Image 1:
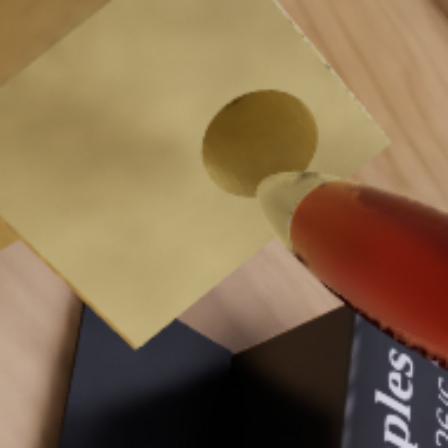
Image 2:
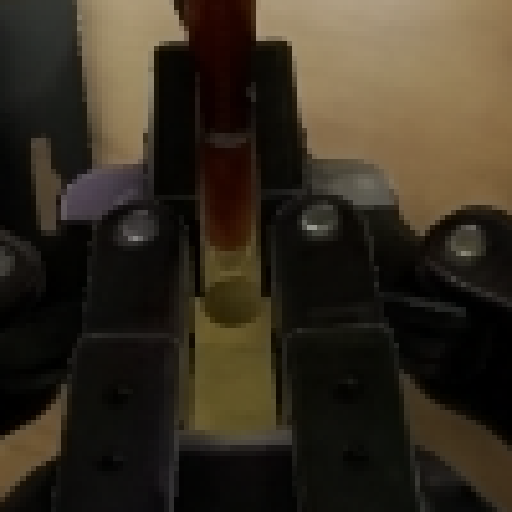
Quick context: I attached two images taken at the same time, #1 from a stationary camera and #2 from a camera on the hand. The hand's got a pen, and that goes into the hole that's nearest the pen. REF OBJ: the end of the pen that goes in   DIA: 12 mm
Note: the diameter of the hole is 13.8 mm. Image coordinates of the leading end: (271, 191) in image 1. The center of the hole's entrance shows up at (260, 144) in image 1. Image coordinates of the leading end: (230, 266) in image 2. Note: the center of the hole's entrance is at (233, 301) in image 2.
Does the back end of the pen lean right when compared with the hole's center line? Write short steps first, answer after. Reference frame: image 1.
Leading end at (271, 191)
30 mm back along its center line: (398, 262)
If it were straight, that would be at (355, 321)
The difference has a component of 49.2 px right
At about 9.92 px/mm, that's 49.2 / 9.92 = 5.0 mm
Its back end leans asin(5.0 / 30) = 10° that way, so its leading end points left
=> yes

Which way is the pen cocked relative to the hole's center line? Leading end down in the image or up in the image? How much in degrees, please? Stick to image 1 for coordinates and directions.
10 degrees down

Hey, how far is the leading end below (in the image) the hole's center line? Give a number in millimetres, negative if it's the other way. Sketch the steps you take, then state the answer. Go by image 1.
Leading end at (271, 191), hole at (260, 144)
Gap along the axis ≈ 8.9 mm
Pushed straight in, it lands at (250, 158)
Its miss has a component of 11.8 px down in the image
Scale that way ≈ 7.74 px/mm
Offset = 11.8 / 7.74 = 1.5 mm
=> 1.5
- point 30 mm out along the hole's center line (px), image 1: (340, 263)
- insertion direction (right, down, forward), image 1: [-0.44, -0.38, 0.82]
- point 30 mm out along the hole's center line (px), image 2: (227, 202)
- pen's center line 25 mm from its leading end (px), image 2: (228, 204)
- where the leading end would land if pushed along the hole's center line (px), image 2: (232, 294)
